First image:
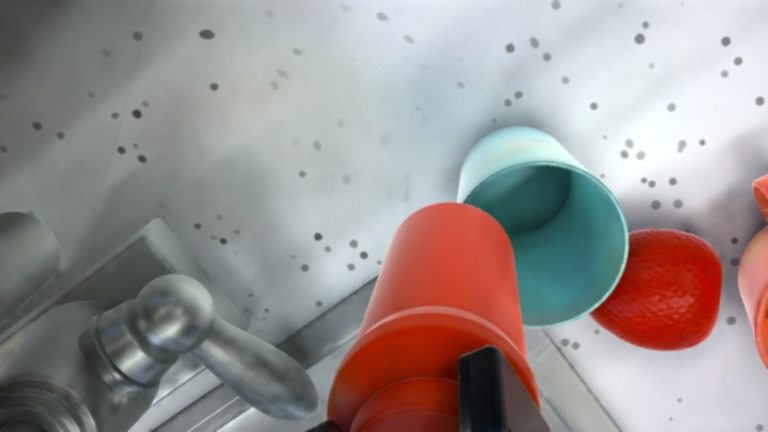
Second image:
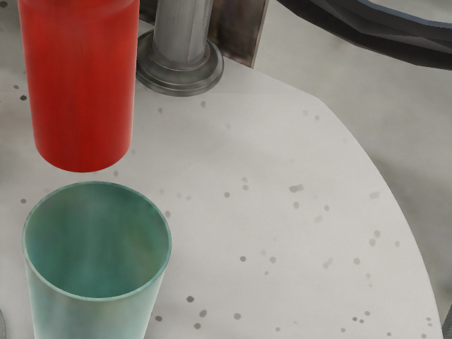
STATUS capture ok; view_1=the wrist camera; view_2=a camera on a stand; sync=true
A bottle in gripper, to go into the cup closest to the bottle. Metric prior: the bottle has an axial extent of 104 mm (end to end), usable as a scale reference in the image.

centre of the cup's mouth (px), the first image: (538, 247)
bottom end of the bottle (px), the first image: (450, 259)
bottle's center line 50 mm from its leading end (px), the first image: (440, 357)
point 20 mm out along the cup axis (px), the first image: (547, 274)
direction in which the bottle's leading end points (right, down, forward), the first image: [0.11, -0.34, 0.93]
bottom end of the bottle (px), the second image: (83, 139)
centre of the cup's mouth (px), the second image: (97, 237)
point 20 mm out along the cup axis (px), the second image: (101, 199)
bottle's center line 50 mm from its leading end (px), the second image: (79, 17)
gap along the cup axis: 20.6 mm
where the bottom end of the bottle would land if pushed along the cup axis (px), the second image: (80, 180)
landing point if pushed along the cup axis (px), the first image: (449, 232)
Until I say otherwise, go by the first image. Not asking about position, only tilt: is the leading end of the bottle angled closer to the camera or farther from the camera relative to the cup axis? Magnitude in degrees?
closer, 2°
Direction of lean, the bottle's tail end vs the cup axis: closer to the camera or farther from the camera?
farther
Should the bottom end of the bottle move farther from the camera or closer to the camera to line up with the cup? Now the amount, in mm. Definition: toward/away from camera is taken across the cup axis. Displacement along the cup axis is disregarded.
farther, 9.1 mm
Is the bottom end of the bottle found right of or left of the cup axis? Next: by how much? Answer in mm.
left, 22.7 mm
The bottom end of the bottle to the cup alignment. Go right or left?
right
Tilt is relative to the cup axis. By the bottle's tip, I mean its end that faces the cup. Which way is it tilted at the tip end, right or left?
right
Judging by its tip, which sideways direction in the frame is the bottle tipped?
Right
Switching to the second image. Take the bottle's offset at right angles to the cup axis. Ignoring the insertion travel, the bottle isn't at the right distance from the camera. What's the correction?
Bring it closer to the camera.
